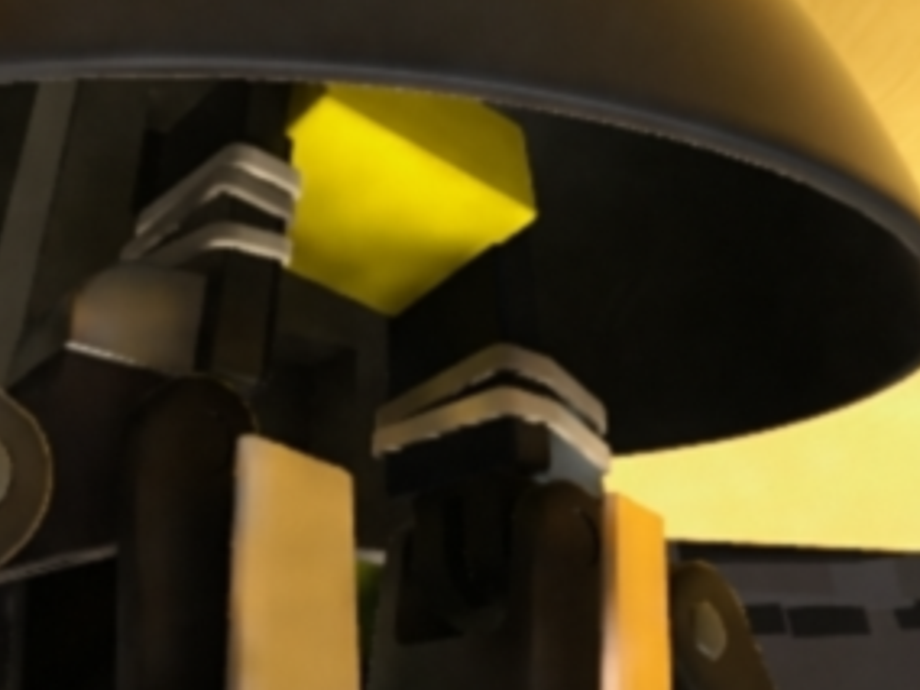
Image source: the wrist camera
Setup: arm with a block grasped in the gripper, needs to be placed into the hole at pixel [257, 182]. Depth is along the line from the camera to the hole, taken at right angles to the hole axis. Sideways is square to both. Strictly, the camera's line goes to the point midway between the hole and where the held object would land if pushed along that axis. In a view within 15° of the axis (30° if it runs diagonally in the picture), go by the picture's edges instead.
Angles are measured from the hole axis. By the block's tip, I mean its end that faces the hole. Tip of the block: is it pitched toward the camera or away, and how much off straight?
Toward, 14.7°
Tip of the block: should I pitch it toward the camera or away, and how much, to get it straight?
Away, 14.7°
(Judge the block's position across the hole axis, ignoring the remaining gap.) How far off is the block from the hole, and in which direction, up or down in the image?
8.7 mm down
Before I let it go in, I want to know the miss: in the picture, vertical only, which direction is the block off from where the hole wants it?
Down
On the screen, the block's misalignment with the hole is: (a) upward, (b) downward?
(b) downward
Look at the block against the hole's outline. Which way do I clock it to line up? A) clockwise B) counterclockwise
B
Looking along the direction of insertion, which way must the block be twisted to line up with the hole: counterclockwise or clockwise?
counterclockwise
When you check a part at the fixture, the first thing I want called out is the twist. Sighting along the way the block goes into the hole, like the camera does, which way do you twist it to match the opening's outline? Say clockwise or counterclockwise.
counterclockwise
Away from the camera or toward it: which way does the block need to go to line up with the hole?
away
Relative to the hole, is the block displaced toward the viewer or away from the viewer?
Toward the viewer
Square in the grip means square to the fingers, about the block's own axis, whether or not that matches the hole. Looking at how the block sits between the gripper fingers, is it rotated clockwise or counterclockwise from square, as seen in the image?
Clockwise
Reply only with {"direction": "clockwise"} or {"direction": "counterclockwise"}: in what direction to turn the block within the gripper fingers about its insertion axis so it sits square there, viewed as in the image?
{"direction": "counterclockwise"}
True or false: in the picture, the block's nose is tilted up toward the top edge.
False
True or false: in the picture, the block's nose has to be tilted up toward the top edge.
True
